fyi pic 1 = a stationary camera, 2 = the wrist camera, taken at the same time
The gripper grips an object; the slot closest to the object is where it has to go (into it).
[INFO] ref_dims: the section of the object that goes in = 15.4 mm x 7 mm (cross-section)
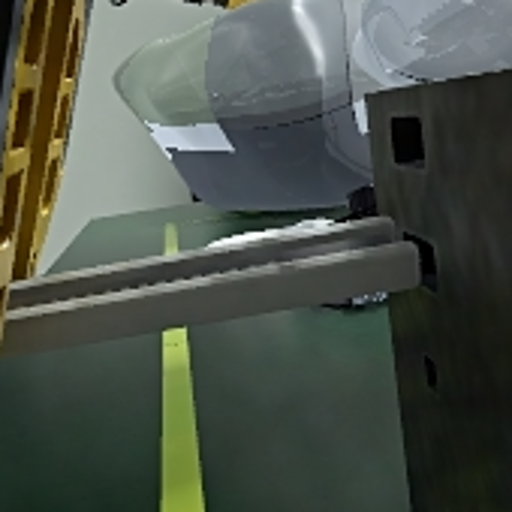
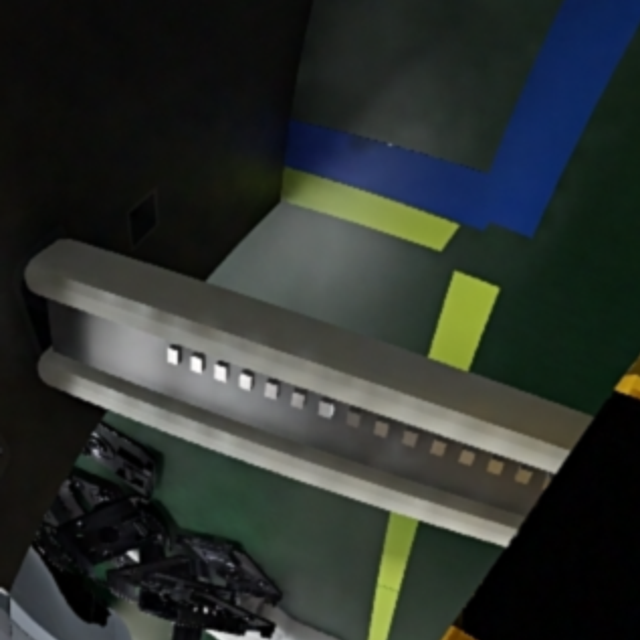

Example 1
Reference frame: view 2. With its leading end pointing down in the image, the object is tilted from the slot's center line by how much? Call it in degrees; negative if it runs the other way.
+0.9
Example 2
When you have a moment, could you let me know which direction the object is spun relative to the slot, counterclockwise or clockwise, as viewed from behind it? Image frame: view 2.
Clockwise
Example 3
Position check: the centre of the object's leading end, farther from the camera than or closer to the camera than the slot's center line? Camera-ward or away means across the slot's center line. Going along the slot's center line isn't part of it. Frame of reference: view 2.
Closer
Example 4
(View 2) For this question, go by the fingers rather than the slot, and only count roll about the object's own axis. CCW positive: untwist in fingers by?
+10.1°
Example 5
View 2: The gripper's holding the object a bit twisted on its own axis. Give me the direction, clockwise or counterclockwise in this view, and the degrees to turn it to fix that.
Counterclockwise, 10.1°
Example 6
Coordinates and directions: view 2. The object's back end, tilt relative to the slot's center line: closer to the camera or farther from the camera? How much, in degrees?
Farther, 1.4°
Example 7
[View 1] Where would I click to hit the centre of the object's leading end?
(406, 248)
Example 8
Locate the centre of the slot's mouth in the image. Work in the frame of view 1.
(419, 260)
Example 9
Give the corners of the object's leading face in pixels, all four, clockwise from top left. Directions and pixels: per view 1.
(390, 211), (421, 245), (424, 289), (393, 251)
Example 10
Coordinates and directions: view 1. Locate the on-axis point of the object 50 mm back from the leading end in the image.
(84, 305)
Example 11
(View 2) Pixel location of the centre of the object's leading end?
(46, 309)
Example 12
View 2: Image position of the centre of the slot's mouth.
(54, 311)
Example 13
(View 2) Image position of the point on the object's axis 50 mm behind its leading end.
(451, 452)
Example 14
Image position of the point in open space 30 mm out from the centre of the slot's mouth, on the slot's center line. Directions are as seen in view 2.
(251, 386)
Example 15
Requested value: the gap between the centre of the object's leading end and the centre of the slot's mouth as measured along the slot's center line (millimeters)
2.8 mm
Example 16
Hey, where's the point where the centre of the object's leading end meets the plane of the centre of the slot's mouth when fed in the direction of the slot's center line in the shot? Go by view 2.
(31, 303)
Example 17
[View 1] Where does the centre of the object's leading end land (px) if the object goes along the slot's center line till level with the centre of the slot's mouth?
(425, 245)
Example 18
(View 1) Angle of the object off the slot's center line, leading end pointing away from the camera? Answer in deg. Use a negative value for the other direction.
-0.9
